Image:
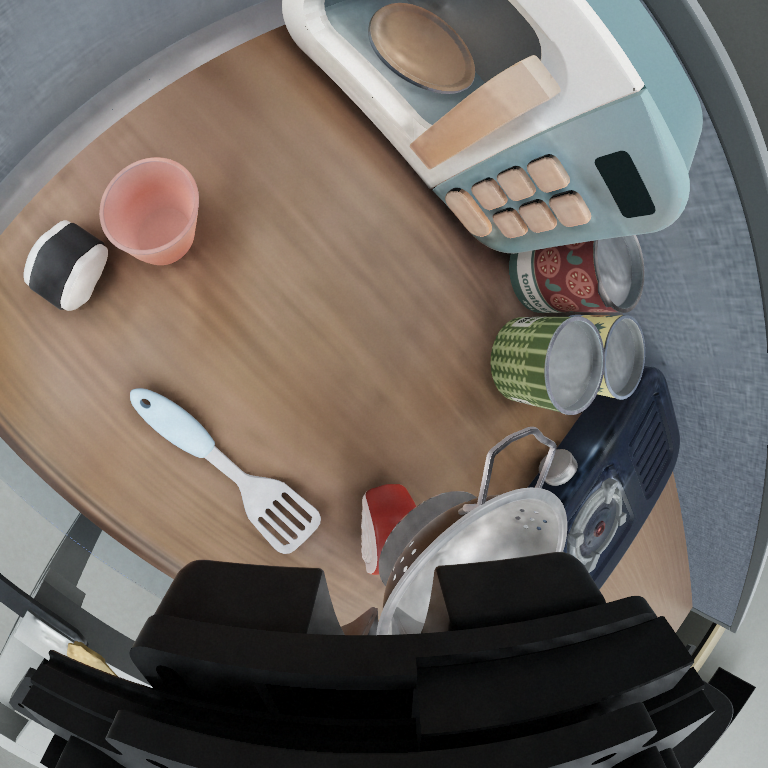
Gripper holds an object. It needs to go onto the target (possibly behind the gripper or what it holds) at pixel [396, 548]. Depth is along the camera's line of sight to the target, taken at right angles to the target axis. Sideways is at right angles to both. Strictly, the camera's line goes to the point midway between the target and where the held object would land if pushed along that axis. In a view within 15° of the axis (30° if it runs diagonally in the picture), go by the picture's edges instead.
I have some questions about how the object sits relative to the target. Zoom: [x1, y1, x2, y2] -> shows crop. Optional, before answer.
[290, 390, 520, 620]
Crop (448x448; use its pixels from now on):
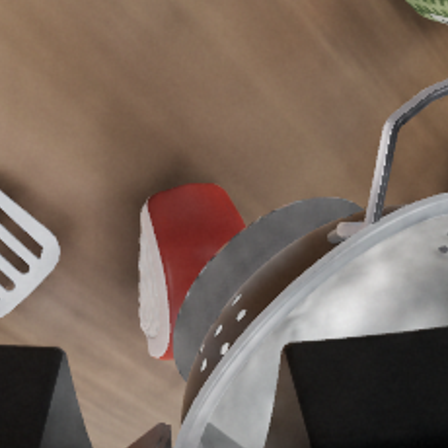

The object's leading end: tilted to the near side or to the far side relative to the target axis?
near side

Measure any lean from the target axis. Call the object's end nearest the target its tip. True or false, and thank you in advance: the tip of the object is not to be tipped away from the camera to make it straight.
False

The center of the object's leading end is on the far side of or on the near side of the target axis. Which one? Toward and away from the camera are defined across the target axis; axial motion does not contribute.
near side

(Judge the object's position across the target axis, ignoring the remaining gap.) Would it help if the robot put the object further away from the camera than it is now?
Yes

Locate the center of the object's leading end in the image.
(283, 303)

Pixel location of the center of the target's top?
(207, 308)

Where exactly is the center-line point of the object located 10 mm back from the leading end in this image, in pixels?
(306, 326)

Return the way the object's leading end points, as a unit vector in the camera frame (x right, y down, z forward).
[-0.45, -0.24, 0.86]

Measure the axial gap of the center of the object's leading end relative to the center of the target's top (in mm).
35.4 mm

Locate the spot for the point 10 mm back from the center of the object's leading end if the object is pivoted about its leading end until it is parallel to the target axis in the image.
(304, 323)

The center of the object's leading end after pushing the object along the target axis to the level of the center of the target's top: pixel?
(219, 243)

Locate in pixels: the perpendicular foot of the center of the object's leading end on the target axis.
(266, 374)
